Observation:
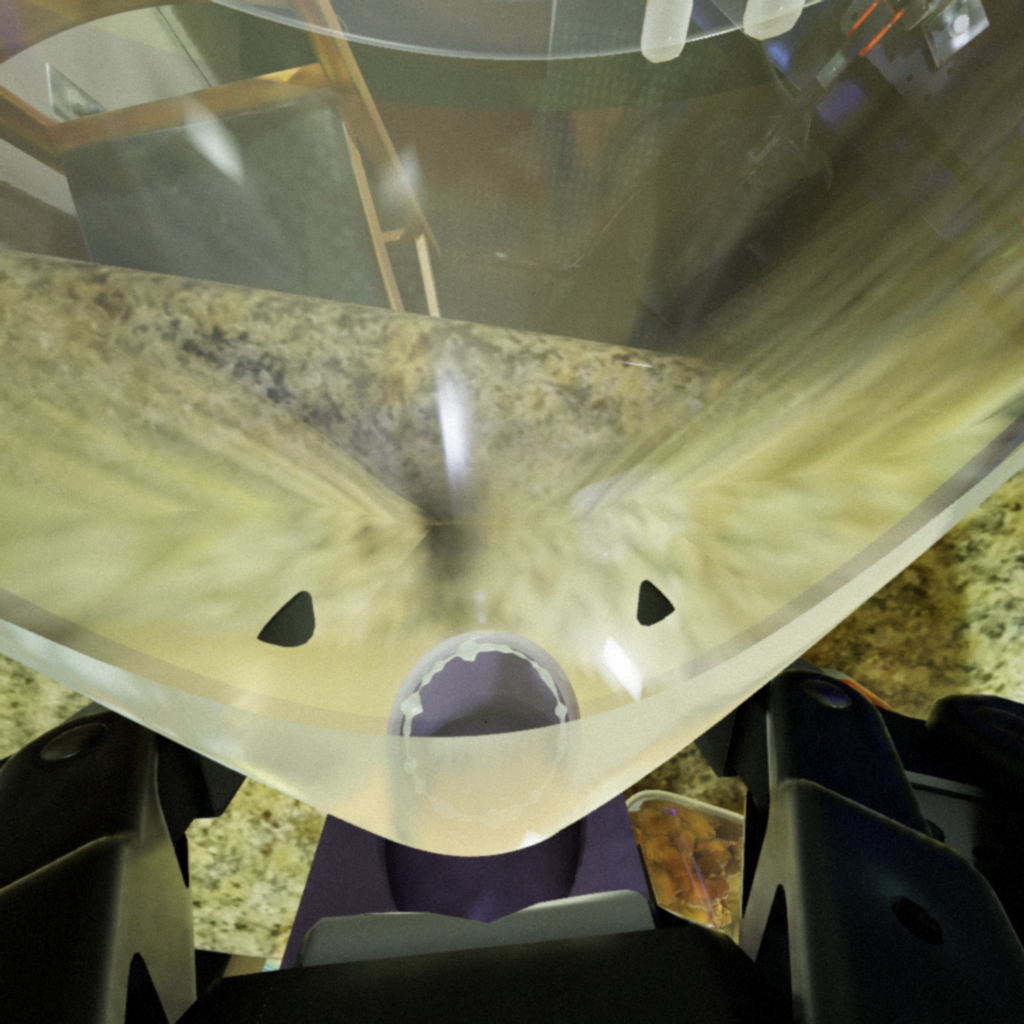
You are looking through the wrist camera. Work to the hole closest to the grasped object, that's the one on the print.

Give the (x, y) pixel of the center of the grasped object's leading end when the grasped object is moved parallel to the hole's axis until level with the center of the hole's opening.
(486, 743)
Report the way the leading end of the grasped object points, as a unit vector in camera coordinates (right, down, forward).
[-0.03, 0.77, 0.64]
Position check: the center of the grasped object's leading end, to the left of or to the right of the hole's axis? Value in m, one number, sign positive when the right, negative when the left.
0.0009
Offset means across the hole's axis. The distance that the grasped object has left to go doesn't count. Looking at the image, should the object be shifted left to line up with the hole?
Yes
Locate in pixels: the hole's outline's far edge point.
(483, 693)
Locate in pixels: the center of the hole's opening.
(484, 793)
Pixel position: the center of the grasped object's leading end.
(485, 723)
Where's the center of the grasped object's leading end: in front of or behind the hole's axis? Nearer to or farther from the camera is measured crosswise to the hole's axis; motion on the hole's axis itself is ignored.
Behind
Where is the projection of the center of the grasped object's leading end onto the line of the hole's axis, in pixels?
(484, 774)
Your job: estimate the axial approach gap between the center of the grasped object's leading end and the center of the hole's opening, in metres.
0.0161 m
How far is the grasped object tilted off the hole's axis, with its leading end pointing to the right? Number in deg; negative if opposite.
1
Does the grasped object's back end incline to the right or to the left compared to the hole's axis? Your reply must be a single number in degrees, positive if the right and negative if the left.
-1
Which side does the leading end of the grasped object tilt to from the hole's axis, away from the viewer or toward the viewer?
Away
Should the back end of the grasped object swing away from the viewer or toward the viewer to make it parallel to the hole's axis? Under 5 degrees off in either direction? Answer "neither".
Away
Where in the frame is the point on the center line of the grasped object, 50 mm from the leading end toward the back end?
(483, 655)
